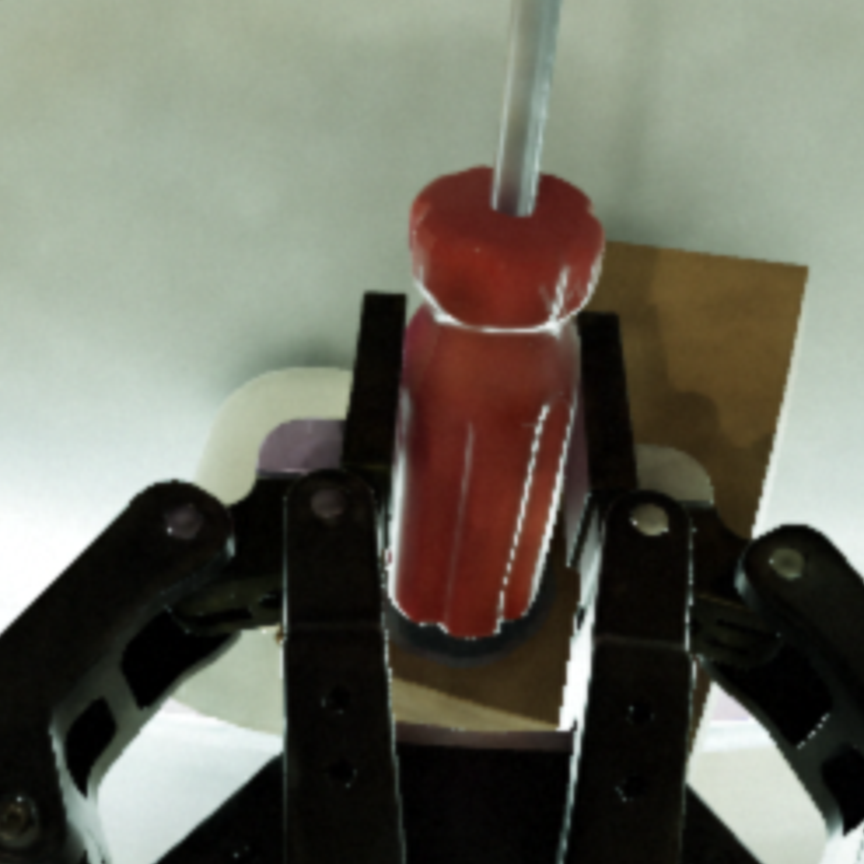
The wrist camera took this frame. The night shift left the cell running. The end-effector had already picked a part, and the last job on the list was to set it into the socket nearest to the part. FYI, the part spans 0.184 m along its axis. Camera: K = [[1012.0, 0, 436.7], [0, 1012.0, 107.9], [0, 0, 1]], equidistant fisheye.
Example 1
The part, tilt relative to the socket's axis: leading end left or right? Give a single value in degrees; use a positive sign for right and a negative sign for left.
-16.0

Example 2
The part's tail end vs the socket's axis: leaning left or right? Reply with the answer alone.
right

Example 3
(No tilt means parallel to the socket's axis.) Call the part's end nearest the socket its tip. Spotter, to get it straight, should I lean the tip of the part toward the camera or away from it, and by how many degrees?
Away from the camera, 5.4°

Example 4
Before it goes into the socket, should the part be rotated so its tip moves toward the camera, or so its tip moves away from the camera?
It should be rotated so its tip moves away from the camera.
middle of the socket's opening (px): x=465, y=586
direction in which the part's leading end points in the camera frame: [-0.07, 0.90, 0.43]
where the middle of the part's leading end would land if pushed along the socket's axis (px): x=463, y=594

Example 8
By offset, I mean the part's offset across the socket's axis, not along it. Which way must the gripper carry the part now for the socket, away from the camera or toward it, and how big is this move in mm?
Away from the camera, 1.8 mm.

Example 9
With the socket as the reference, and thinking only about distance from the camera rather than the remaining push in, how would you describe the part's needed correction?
Further from the camera
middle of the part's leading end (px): x=460, y=585
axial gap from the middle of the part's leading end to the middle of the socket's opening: 4.0 mm
